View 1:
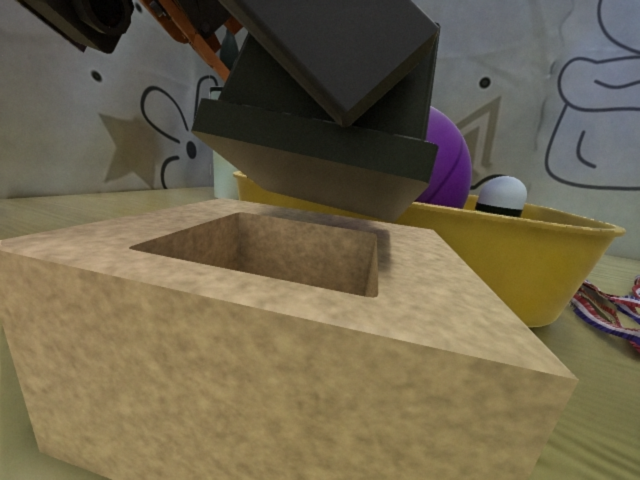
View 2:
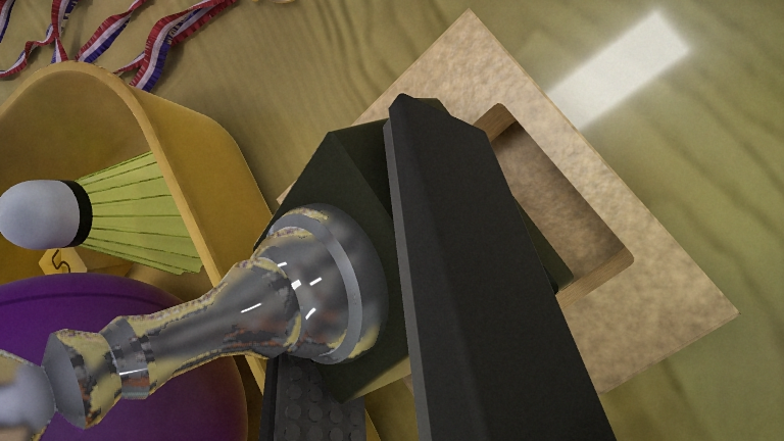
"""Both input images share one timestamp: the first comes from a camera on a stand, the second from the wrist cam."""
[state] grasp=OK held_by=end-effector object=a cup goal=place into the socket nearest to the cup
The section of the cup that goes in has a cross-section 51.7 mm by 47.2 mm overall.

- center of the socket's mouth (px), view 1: [282, 239]
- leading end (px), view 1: [317, 188]
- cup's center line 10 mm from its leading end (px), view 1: [326, 155]
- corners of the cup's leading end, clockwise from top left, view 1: [187, 129], [431, 183], [393, 222], [264, 190]
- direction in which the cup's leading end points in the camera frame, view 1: [-0.27, 0.96, -0.05]
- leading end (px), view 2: [437, 239]
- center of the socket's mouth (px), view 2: [491, 235]
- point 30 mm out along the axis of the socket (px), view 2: [464, 246]
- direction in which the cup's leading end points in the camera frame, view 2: [0.66, -0.19, 0.73]
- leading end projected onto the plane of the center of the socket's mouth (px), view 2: [453, 234]
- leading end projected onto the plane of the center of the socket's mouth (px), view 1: [312, 235]
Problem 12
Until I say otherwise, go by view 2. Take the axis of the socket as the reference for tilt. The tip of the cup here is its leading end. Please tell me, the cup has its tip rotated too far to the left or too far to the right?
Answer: Too far to the right.
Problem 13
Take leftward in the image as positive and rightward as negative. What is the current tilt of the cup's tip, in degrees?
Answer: -19.4°
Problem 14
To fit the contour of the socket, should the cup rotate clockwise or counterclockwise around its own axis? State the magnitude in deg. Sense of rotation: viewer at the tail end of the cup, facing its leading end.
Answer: 0.2° counterclockwise
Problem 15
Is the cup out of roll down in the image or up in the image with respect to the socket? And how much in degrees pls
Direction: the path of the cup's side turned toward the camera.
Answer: 0.2° down
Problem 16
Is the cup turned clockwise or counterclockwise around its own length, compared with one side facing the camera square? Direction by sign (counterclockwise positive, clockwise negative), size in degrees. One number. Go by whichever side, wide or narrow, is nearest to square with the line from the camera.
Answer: 17.6
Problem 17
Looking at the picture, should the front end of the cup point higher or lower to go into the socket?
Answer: lower
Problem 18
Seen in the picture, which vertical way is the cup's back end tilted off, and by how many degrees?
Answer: Down, 8.6°
